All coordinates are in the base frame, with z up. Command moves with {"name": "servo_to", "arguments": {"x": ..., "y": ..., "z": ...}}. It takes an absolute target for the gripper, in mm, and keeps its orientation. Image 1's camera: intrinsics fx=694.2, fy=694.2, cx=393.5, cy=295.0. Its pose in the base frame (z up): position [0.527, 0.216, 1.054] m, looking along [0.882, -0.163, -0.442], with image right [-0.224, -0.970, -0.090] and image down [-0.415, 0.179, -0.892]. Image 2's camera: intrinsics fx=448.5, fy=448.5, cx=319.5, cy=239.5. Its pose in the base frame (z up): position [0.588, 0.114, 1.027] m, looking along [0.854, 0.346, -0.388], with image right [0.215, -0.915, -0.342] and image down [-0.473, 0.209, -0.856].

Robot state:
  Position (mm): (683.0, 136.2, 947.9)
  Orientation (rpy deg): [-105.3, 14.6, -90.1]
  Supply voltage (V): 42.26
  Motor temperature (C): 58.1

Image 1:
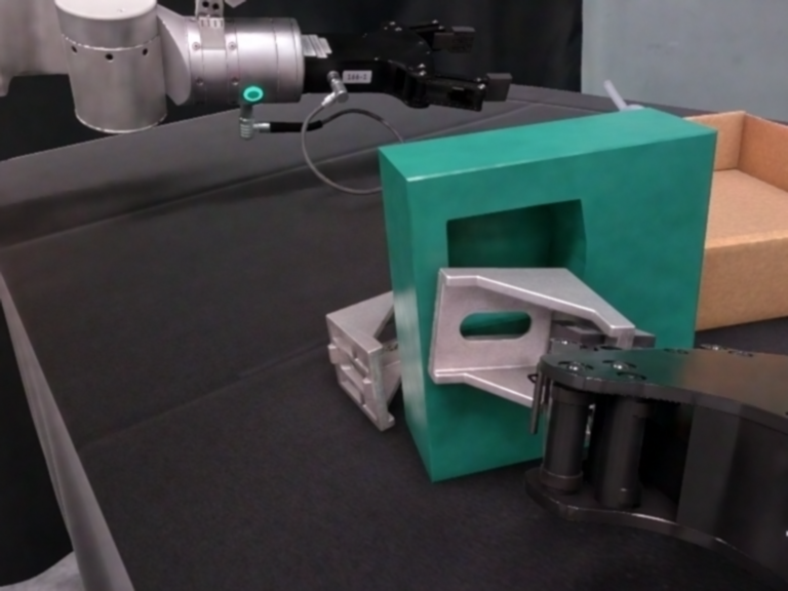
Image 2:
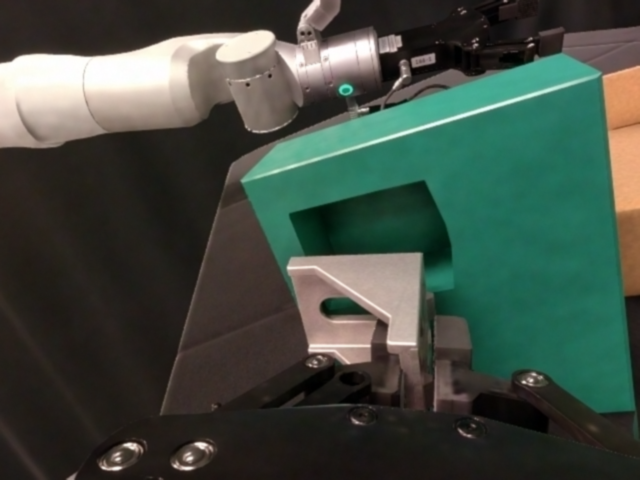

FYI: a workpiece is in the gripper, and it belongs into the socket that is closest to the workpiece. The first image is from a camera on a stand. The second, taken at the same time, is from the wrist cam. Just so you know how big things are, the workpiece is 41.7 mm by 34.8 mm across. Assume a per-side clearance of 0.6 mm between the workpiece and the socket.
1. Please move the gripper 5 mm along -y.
{"name": "servo_to", "arguments": {"x": 683.0, "y": 131.2, "z": 947.9}}
